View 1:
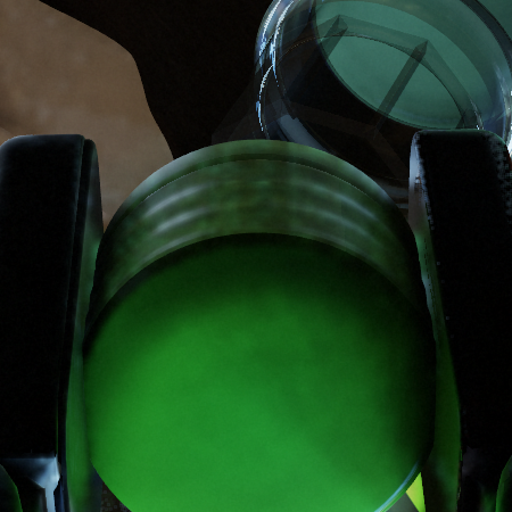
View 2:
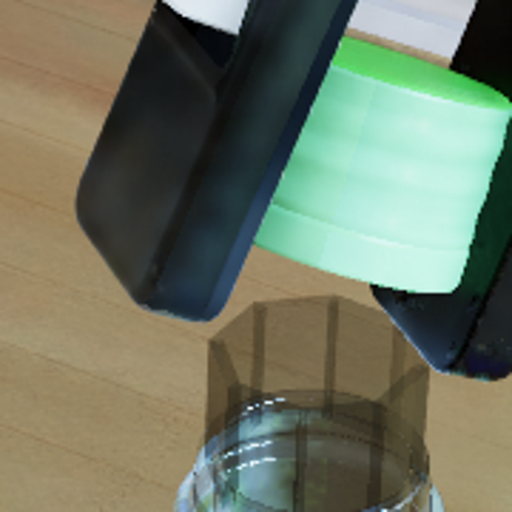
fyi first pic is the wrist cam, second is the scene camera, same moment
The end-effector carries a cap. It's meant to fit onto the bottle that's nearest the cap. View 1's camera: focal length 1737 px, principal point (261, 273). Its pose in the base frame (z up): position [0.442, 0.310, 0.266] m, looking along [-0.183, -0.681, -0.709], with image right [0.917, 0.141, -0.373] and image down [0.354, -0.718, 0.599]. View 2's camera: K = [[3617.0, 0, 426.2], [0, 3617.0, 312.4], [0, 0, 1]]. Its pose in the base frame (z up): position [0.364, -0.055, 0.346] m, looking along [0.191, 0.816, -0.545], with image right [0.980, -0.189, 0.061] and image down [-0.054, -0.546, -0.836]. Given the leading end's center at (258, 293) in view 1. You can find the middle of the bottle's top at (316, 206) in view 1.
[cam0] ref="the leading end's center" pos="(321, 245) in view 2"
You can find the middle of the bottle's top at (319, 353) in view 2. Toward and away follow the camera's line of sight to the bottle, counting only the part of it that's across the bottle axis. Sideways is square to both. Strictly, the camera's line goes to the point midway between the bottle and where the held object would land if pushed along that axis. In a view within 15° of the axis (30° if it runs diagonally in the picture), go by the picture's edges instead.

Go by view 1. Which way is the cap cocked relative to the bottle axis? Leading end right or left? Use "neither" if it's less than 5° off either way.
Left
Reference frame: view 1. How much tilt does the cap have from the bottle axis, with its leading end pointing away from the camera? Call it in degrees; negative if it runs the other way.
24
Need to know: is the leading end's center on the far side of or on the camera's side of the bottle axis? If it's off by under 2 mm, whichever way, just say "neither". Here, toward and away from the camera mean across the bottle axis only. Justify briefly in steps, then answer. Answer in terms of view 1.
View 1: leading end at (258, 293), bottle at (316, 206)
View 2: leading end at (321, 245), bottle at (319, 353)
Let g be the gap along the axis, d the offset away from view 1's camera, and s the offset to the right in view 1
s ≈ -0.3 mm
In view 1 it looks 8.1 mm out along the axis: 0.67 g + 0.74 d = 8.1
In view 2 it looks 9.8 mm out along the axis: 0.83 g - 0.56 d - 0.03 s = 9.8
Solving: g = 11.9 mm, d = 0.2 mm
Answer: neither
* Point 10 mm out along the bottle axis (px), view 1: (271, 279)
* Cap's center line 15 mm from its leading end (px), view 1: (258, 385)
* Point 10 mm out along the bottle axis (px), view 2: (324, 262)
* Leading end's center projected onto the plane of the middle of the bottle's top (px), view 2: (315, 354)
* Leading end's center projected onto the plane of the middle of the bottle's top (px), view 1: (312, 205)
